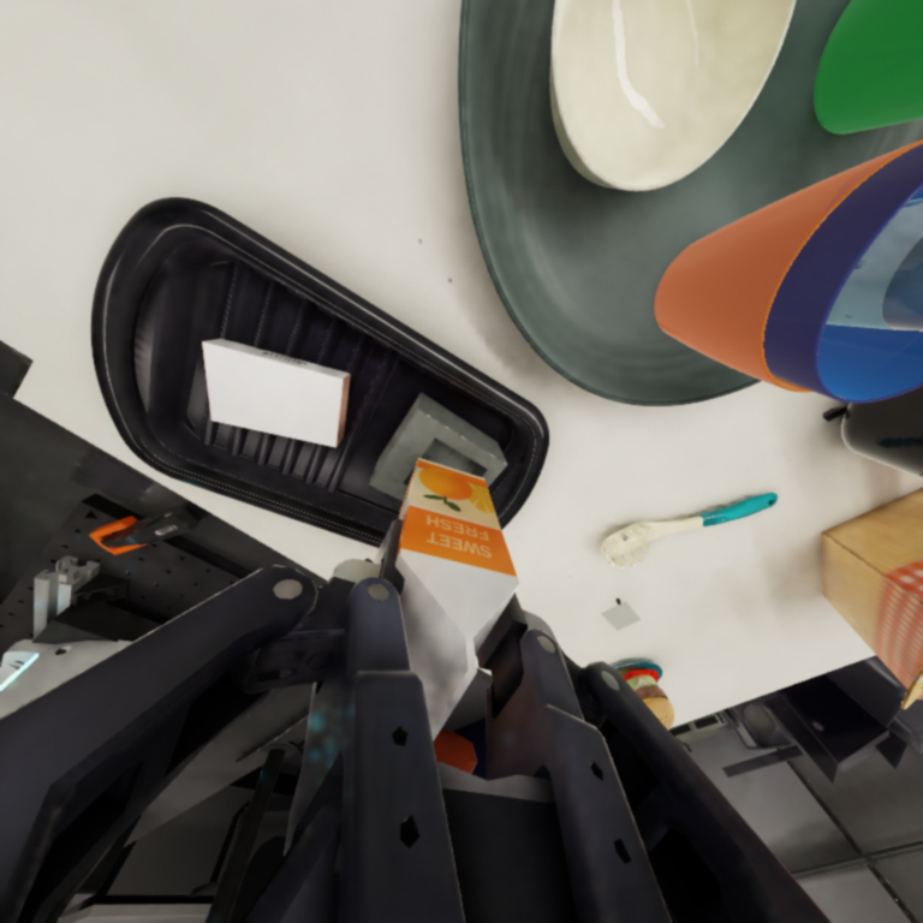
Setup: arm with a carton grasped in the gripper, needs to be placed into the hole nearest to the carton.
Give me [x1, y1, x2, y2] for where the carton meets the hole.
[150, 373, 700, 923]
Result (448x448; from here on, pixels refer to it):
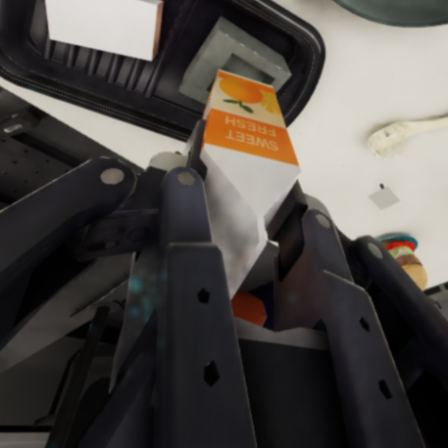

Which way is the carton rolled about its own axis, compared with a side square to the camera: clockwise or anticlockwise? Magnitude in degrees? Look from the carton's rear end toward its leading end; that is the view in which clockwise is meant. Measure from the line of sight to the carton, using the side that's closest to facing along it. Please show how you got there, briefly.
Across its leading end, its midline runs from (210, 92) to (263, 107)
Square to the camera, that would run from (209, 100) to (265, 99)
So it's rolled about 19° clockwise
Answer: Clockwise, 19°

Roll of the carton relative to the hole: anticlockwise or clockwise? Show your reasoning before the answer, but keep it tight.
Across its leading end, its midline runs from (210, 92) to (263, 107)
Matched to the hole, that would run from (213, 86) to (260, 112)
So it's rolled about 14° anticlockwise
Answer: Anticlockwise

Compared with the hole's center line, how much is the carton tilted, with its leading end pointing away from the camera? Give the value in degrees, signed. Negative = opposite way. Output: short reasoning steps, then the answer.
Leading end at (237, 100)
50 mm back along its center line: (237, 150)
If it were straight, that would be at (239, 156)
The difference has a component of 6.4 px nearer to the camera
At about 1.38 px/mm, that's 6.4 / 1.38 = 4.6 mm
Its rear end leans asin(4.6 / 50) = 5° that way, so its leading end points further from the camera
Answer: 5

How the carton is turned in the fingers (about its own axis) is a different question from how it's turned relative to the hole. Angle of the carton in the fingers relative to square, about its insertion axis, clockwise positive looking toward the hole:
-7°

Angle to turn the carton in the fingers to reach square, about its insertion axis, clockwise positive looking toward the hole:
+7°

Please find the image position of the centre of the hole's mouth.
(240, 84)

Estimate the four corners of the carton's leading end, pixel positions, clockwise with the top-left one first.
(218, 68), (273, 86), (254, 127), (203, 113)

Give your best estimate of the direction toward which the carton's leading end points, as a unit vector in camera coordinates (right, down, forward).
[-0.07, -0.40, 0.92]

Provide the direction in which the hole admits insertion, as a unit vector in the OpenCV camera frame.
[-0.08, -0.48, 0.87]

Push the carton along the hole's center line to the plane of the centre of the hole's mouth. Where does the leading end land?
(237, 85)
